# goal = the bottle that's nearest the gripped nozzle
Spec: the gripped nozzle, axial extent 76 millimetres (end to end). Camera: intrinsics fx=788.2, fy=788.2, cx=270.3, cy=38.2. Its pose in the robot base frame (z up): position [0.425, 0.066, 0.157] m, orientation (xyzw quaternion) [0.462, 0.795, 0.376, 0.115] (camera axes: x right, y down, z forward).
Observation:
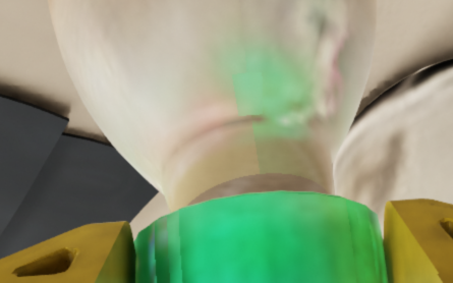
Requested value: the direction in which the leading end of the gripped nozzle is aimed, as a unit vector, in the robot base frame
[-0.22, -0.07, -0.97]

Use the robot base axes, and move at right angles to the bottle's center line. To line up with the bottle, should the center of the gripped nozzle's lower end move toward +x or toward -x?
+x

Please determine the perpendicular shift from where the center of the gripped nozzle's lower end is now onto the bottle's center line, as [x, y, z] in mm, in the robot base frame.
[11.5, 9.1, 0.0]

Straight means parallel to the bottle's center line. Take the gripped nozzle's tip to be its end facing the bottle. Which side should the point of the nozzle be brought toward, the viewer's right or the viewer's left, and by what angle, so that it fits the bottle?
The viewer's left, 5°

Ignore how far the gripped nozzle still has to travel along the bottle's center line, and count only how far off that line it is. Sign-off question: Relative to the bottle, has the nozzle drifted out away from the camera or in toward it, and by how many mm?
In toward the camera, 14.7 mm

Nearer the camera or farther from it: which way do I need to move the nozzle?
Farther from it.

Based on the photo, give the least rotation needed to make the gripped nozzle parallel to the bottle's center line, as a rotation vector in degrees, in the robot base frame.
[4, -13, 0]

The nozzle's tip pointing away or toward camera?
toward

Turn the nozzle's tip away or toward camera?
away

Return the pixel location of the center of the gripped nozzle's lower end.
(257, 233)

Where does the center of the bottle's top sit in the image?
(255, 220)

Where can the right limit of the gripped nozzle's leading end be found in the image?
(379, 220)

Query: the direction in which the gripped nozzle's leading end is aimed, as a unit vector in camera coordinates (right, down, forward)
[-0.10, -0.85, 0.52]

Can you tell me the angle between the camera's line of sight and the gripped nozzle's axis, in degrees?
72 degrees

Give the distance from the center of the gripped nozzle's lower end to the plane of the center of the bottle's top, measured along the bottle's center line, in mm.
10.9 mm

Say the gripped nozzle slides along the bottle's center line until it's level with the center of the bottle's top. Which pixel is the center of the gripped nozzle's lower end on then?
(245, 165)
